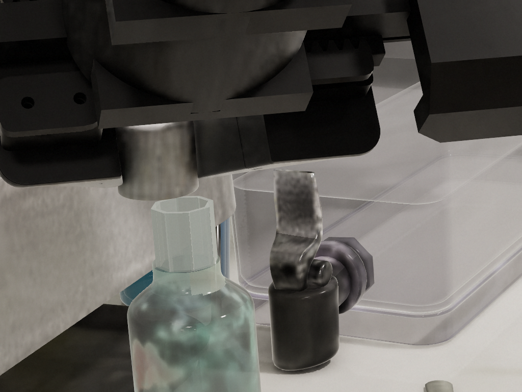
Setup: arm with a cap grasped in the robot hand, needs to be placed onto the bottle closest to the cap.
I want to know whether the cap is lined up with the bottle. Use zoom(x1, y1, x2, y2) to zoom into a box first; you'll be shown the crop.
zoom(90, 70, 280, 260)
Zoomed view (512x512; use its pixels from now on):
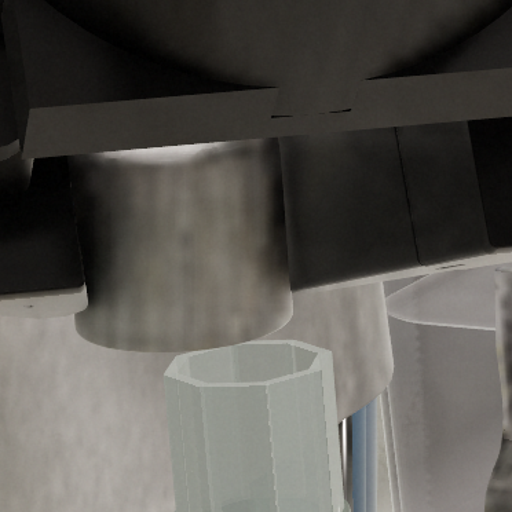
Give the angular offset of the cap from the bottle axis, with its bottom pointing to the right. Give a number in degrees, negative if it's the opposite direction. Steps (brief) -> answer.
Bottom at (184, 321)
10 mm back along its center line: (177, 230)
If it were straight, that would be at (176, 230)
The difference has a component of 1.3 px to the right
At about 9.57 px/mm, that's 1.3 / 9.57 = 0.1 mm
Its tail end leans asin(0.1 / 10) = 1° that way, so its bottom points to the left
Answer: -1
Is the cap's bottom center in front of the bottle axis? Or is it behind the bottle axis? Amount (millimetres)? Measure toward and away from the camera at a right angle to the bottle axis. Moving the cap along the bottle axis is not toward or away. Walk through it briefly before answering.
Bottom at (184, 321), bottle at (248, 362)
Gap along the axis ≈ 4.2 mm
Pushed straight on, it lands at (187, 359)
Its miss has a component of 8.4 px away from the viewer
Scale that way ≈ 2.62 px/mm
Offset = 8.4 / 2.62 = 3.2 mm
Answer: behind, 3.2 mm
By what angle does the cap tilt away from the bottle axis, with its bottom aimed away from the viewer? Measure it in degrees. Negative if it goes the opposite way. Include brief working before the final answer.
If it were straight, the cap would be seen about 75° from end-on
It's seen about 74° from end-on
Its tail end leans 75 - 74 = 1° toward the viewer, so its bottom points away from the viewer
Answer: 1
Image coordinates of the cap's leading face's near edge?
(186, 353)
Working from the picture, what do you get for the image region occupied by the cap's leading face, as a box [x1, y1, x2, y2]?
[76, 291, 293, 353]
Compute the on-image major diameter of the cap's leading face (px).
217 px
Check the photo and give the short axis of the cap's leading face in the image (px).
61 px
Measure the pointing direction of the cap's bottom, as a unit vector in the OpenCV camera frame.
[0.05, 0.96, 0.29]
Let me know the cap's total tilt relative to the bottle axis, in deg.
1°
